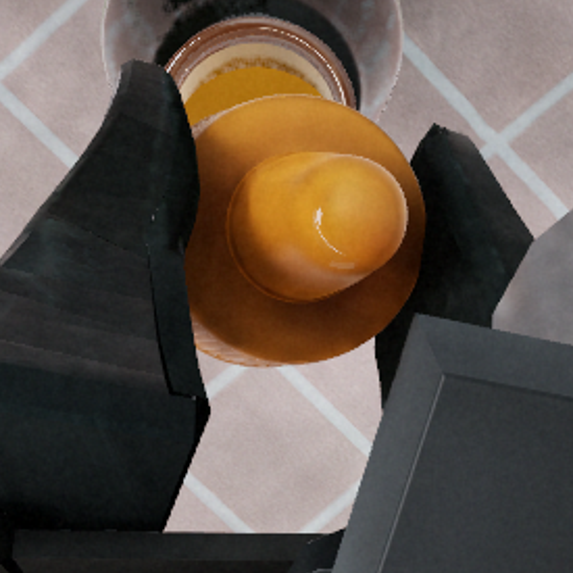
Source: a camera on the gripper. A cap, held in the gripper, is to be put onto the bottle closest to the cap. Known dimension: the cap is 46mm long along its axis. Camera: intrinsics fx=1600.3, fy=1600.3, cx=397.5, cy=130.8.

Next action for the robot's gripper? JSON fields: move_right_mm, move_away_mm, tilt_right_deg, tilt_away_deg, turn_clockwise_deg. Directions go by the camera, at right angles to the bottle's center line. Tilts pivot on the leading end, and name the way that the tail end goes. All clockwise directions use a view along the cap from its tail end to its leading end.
{"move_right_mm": -0.7, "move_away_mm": 1.7, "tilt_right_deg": -11, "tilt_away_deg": 22, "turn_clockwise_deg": 0}
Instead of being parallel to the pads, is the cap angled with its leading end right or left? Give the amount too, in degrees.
Right, 1°
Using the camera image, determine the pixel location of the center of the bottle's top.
(256, 152)
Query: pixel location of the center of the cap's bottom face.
(264, 235)
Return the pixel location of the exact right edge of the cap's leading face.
(390, 231)
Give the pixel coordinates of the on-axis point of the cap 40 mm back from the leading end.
(342, 217)
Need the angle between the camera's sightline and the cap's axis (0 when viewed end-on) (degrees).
11°
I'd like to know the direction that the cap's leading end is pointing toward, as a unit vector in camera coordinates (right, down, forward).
[-0.27, 0.11, 0.96]
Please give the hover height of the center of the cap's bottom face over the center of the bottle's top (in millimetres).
39.5 mm
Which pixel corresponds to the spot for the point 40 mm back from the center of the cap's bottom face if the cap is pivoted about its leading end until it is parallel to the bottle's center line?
(269, 377)
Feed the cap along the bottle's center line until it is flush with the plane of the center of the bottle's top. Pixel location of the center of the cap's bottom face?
(260, 140)
